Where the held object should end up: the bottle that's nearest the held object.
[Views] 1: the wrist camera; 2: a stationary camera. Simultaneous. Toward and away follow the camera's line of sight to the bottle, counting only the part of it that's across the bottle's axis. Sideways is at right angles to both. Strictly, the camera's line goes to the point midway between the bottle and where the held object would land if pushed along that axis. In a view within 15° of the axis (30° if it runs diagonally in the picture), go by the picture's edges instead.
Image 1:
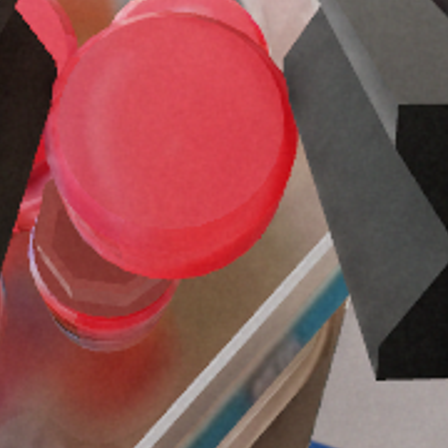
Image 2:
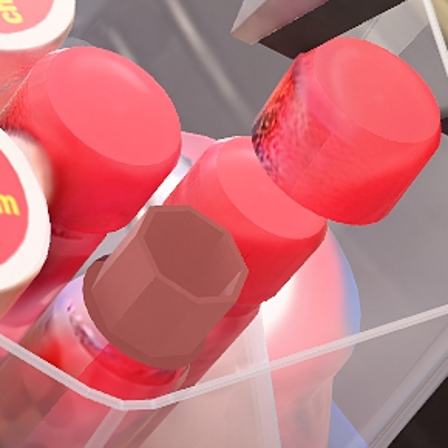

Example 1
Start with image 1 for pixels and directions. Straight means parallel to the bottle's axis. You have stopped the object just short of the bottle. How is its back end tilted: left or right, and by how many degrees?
Left, 4°

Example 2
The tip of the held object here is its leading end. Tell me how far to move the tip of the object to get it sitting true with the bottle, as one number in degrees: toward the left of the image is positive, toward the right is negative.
4°

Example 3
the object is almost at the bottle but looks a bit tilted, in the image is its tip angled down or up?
its tip is angled down.

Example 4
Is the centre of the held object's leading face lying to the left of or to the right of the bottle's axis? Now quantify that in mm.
7.9 mm right
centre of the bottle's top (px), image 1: (109, 221)
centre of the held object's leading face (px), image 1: (171, 169)
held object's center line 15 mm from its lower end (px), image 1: (171, 131)
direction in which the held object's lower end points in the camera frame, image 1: [-0.03, 0.27, 0.96]
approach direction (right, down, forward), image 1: [-0.09, 0.23, 0.97]
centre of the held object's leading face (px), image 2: (323, 164)
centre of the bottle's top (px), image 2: (193, 253)
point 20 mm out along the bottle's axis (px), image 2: (249, 187)
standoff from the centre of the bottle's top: 32.1 mm
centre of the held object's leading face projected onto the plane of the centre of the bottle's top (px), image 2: (230, 270)
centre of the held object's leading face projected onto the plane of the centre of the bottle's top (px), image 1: (159, 218)
